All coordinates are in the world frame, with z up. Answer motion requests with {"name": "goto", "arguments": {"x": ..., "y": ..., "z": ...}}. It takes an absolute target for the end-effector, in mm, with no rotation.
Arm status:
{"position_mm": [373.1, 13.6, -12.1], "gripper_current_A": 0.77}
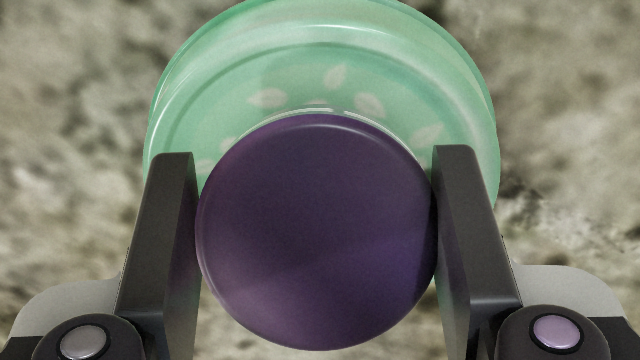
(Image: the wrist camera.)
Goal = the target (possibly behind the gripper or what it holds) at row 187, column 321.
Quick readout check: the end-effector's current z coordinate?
-12.1

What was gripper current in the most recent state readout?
0.77 A
